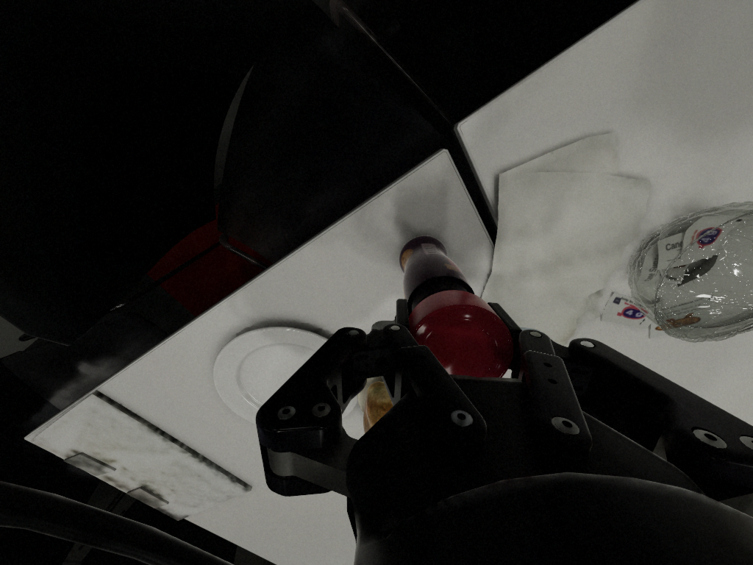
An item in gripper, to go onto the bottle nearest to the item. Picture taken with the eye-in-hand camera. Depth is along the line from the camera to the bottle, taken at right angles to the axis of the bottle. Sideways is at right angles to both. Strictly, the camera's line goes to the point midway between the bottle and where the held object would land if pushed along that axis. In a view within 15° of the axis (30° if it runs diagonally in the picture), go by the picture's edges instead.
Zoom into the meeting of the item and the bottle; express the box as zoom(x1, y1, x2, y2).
zoom(360, 230, 530, 400)
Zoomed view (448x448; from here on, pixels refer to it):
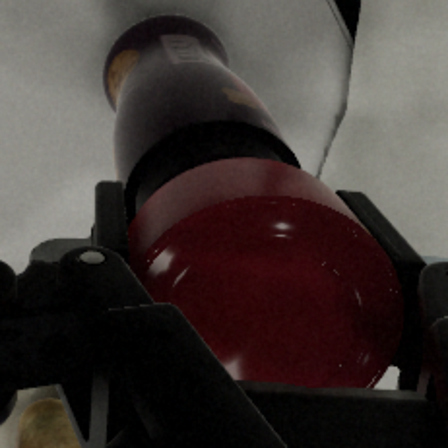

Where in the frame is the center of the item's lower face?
(239, 269)

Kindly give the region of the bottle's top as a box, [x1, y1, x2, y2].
[140, 154, 305, 290]

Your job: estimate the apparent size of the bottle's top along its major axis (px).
168 px

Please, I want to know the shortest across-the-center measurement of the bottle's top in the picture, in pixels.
134 px

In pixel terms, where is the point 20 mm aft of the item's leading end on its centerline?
(259, 322)

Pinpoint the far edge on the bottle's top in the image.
(245, 286)

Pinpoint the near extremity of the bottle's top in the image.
(197, 158)

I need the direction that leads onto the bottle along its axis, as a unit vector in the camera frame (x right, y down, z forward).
[0.01, -0.45, 0.89]

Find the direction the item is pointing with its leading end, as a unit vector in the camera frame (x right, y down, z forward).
[0.08, -0.30, 0.95]

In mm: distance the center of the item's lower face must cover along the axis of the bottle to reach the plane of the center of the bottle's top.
33 mm

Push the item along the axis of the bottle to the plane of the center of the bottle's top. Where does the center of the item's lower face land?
(208, 188)

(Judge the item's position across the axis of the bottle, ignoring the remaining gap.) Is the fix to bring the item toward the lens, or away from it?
Away from the lens, 12 mm.

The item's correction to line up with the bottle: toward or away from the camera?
Away

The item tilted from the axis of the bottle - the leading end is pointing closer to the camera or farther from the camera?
farther

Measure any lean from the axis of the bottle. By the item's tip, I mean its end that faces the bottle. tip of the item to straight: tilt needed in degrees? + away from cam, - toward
-10.3°
